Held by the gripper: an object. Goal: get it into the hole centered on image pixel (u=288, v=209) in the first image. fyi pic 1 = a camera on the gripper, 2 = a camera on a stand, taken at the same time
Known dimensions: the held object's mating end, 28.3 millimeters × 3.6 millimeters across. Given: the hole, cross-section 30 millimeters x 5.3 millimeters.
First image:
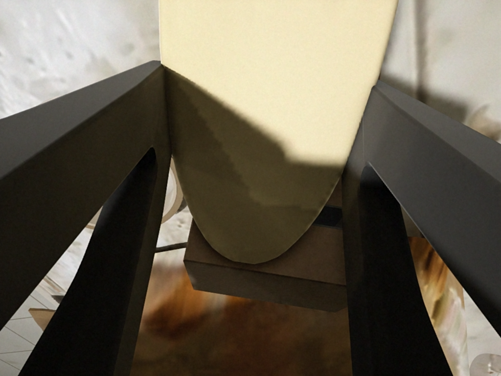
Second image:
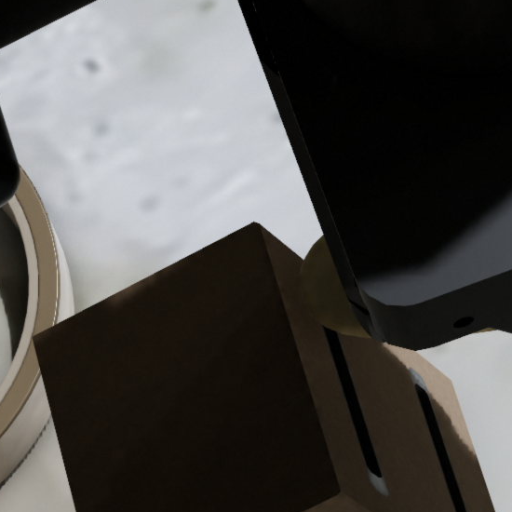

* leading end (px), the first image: (244, 257)
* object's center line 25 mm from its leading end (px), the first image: (253, 182)
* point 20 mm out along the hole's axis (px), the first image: (302, 176)
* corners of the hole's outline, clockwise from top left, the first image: (233, 191), (345, 209), (344, 228), (229, 209)
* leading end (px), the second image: (303, 297)
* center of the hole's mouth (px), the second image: (349, 391)
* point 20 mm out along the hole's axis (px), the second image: (463, 334)
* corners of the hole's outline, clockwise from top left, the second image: (316, 304), (331, 316), (383, 480), (368, 470)
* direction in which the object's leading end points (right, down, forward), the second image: [-0.95, 0.31, -0.08]
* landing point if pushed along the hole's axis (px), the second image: (288, 304)
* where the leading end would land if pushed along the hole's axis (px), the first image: (243, 260)
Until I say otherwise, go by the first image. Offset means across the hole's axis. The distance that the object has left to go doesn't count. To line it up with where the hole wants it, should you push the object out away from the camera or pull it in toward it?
Push out
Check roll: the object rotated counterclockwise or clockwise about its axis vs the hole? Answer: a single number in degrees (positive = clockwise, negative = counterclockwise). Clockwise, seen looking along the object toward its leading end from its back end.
0
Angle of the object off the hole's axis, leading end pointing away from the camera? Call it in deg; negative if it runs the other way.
-20
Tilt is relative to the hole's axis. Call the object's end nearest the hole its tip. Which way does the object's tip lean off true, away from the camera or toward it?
Toward
